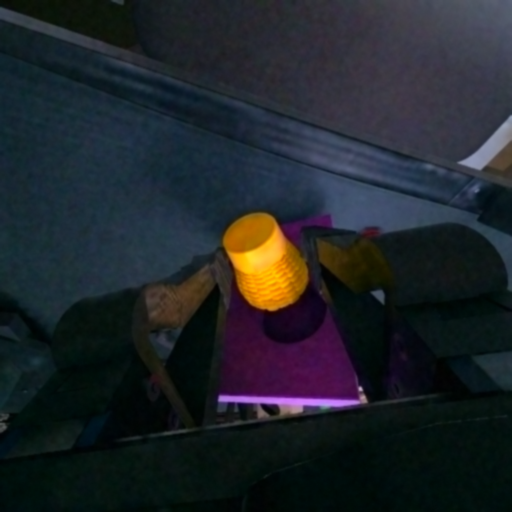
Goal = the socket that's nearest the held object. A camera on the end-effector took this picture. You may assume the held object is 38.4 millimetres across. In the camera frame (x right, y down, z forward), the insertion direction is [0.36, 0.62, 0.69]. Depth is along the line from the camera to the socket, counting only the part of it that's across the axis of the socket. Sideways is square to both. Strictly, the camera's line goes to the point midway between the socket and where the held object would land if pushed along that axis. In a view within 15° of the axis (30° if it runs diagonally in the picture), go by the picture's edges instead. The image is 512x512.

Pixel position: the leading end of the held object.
(275, 280)
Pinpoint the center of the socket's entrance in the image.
(289, 307)
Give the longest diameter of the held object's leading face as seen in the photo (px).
67
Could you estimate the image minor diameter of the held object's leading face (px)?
53
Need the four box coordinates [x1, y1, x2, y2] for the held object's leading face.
[244, 255, 308, 311]
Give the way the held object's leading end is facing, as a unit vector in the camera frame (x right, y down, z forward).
[0.36, 0.64, 0.68]
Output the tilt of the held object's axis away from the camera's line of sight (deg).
40
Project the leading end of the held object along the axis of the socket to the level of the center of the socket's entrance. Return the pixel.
(282, 293)
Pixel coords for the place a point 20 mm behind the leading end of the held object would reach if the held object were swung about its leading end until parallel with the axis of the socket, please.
(263, 259)
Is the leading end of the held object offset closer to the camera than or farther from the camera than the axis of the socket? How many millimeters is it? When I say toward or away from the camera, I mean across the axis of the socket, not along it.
10.6 mm farther
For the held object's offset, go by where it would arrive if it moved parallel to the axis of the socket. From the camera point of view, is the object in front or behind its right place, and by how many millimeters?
Behind, 10.6 mm
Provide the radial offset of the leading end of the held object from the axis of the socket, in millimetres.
10.6
